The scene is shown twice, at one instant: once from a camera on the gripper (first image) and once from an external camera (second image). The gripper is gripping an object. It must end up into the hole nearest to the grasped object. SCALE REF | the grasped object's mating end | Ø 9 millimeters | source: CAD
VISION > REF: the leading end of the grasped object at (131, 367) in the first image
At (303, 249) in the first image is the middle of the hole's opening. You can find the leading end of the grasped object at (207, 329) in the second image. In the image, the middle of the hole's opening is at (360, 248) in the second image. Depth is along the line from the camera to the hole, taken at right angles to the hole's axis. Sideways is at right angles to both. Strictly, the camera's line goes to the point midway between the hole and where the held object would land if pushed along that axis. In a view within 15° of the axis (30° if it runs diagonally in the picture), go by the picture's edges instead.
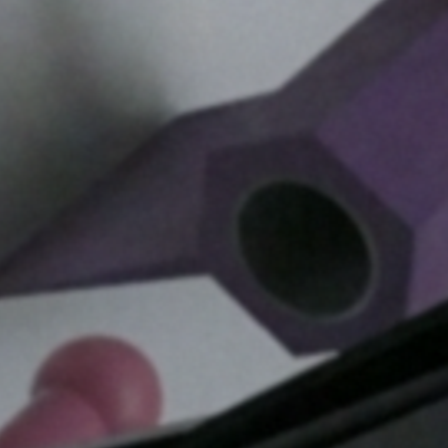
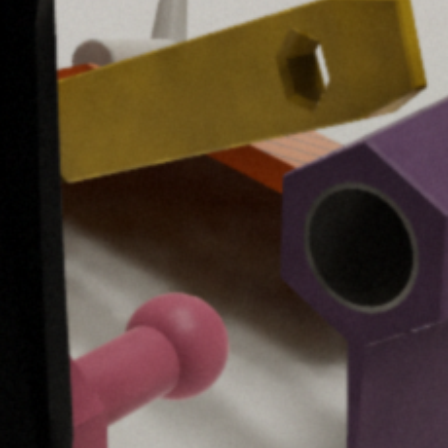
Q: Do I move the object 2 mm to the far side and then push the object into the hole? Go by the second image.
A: Not yet. That move goes the wrong way. Move the object 2 mm to the near side. Then guide it straight in.
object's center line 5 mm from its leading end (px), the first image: (91, 404)
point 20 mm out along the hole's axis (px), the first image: (161, 386)
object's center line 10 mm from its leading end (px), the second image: (134, 369)
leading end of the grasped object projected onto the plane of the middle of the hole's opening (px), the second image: (341, 256)
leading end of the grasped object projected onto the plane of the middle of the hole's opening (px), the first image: (279, 227)
